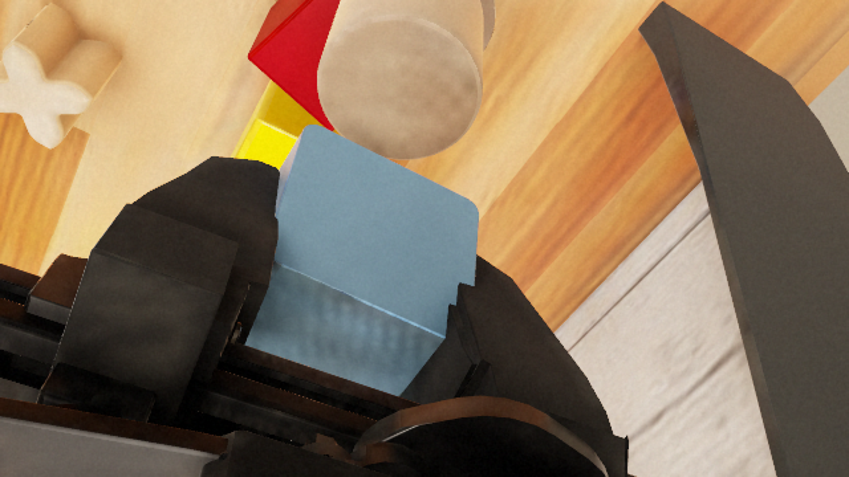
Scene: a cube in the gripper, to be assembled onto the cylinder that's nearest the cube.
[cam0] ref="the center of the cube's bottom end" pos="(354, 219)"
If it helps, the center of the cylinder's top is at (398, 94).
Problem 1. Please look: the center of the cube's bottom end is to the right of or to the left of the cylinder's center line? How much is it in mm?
left, 3.1 mm

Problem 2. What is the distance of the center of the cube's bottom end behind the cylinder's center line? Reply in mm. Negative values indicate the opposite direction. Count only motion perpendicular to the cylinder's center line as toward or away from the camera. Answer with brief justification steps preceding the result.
Leading end at (354, 219), cylinder at (398, 94)
Gap along the axis ≈ 19.0 mm
Pushed straight on, it lands at (368, 155)
Its miss has a component of 65.4 px away from the viewer
Scale that way ≈ 4.82 px/mm
Offset = 65.4 / 4.82 = 13.6 mm
=> 13.6

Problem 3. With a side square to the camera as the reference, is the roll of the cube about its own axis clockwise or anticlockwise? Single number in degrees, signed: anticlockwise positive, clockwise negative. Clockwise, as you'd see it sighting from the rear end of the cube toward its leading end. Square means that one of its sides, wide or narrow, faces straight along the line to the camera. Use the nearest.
-17

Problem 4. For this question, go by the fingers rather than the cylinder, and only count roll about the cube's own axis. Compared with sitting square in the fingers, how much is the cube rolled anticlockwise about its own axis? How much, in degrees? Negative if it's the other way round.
-6

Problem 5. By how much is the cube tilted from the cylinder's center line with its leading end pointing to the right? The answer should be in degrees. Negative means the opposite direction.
0

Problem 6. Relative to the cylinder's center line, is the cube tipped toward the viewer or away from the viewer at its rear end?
away

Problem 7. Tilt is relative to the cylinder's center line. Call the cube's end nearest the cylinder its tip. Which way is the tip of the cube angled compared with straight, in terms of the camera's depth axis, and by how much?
Toward the camera, 6°

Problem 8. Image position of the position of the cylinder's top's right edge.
(479, 111)

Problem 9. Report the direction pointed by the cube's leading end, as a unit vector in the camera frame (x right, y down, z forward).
[0.09, -0.70, 0.71]

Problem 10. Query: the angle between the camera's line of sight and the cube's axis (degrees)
45 degrees

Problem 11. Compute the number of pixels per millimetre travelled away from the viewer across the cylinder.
5.1
